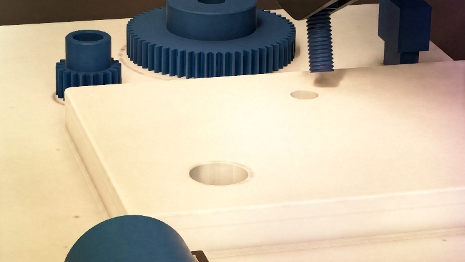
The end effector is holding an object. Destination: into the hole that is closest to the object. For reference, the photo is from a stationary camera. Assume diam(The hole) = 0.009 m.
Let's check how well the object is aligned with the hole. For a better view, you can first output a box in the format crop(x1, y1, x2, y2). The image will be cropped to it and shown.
crop(250, 10, 380, 140)
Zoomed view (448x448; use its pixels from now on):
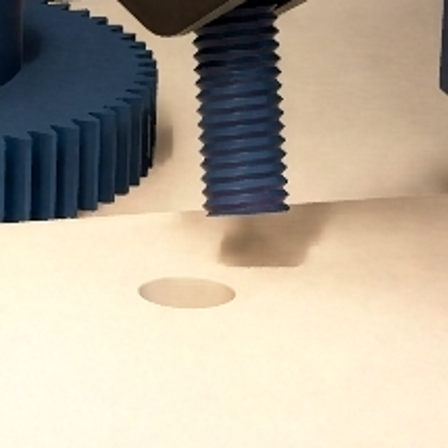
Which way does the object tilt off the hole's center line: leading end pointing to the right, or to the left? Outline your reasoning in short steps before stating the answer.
Leading end at (246,213)
10 mm back along its center line: (239,107)
If it were straight, that would be at (250,112)
The difference has a component of 10.8 px to the left
At about 10.63 px/mm, that's 10.8 / 10.63 = 1.0 mm
Its tail end leans asin(1.0 / 10) = 6° that way, so its leading end points to the right
So: Right
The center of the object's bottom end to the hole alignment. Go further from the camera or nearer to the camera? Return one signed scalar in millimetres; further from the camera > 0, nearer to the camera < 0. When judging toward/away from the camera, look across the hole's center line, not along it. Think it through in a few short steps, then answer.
Leading end at (246,213), hole at (186,291)
Gap along the axis ≈ 5.8 mm
Pushed straight in, it lands at (243,270)
Its miss has a component of 22.3 px further from the camera
Scale that way ≈ 3.57 px/mm
Offset = 22.3 / 3.57 = 6.2 mm
So: -6.2
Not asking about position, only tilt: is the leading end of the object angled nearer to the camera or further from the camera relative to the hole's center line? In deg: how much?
Nearer, 17°
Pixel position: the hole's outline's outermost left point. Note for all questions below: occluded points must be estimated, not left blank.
(138,289)
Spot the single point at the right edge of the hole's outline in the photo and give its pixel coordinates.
(235,292)
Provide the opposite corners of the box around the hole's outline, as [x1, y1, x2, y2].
[139, 274, 234, 307]
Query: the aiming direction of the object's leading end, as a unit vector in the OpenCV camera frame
[0.06, 1.00, 0.06]
